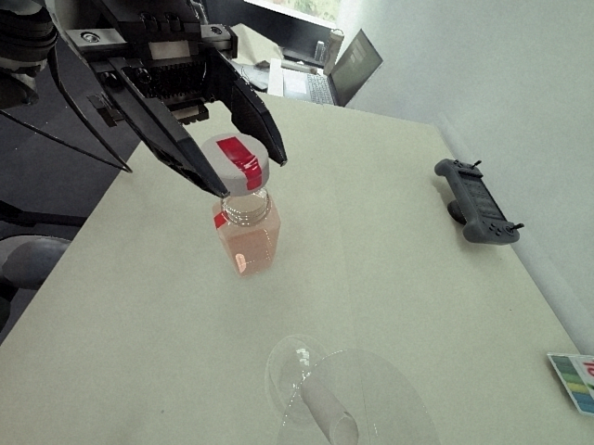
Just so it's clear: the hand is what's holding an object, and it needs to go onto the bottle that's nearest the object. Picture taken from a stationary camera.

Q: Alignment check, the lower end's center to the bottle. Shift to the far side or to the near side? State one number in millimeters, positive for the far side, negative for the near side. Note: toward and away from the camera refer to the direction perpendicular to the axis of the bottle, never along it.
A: 1
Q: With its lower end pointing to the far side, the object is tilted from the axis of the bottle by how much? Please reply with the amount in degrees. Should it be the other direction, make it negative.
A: -1
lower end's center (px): [237, 171]
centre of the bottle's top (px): [245, 193]
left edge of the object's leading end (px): [202, 173]
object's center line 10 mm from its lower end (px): [235, 159]
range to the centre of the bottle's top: 14.2 cm
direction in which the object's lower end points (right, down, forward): [-0.17, 0.50, 0.85]
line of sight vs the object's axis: 46°
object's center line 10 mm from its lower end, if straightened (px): [235, 159]
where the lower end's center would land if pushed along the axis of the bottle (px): [241, 195]
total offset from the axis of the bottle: 3 mm
